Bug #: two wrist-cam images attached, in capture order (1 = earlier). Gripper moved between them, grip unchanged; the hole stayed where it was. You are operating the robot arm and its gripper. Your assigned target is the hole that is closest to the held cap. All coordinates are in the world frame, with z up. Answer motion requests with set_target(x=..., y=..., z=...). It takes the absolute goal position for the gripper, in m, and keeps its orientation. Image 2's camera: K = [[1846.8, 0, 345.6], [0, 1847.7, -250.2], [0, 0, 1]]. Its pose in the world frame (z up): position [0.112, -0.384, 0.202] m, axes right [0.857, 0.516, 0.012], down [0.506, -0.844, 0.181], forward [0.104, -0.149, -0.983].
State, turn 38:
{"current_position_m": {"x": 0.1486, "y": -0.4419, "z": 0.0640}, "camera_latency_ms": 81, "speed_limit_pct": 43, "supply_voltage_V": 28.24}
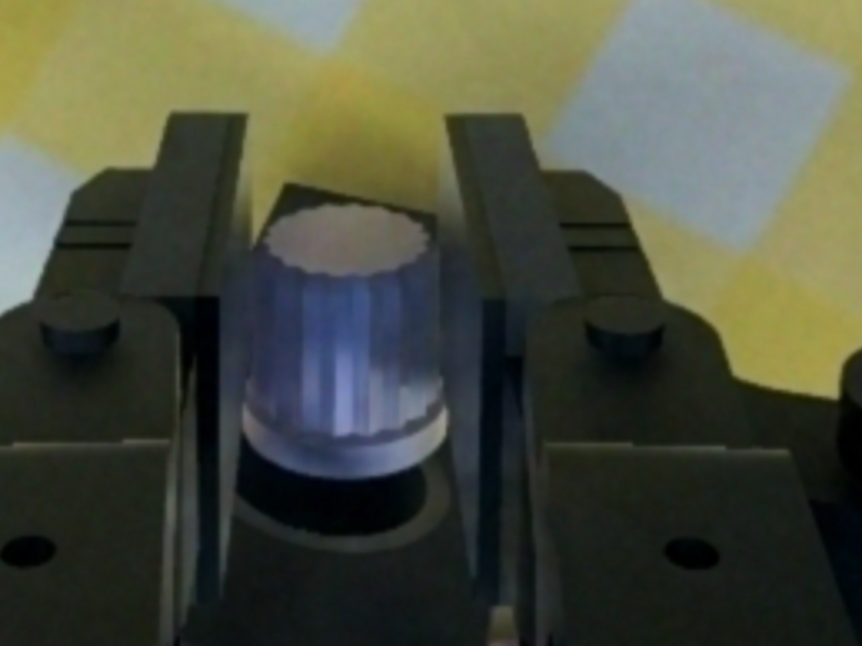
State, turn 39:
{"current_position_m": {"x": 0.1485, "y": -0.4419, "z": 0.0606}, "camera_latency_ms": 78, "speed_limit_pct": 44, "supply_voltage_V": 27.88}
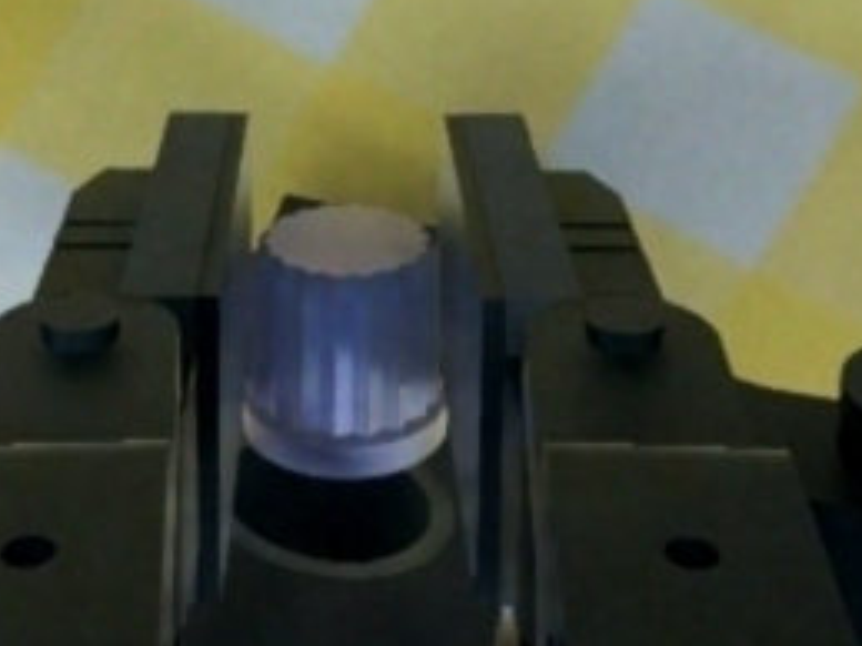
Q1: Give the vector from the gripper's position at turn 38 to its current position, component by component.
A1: {"x": -0.0001, "y": 0.0000, "z": -0.0034}

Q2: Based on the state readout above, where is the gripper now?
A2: {"x": 0.1485, "y": -0.4419, "z": 0.0606}

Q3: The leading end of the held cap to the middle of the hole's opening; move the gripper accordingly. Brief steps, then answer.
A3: Now at {"x": 0.1485, "y": -0.4419, "z": 0.0606}
Move by {"x": 0.0020, "y": -0.0064, "z": 0.0005}
x: 0.1485 + 0.0020 = 0.1505
y: -0.4419 - 0.0064 = -0.4483
z: 0.0606 + 0.0005 = 0.0611
=> set_target(x=0.1505, y=-0.4483, z=0.0611)
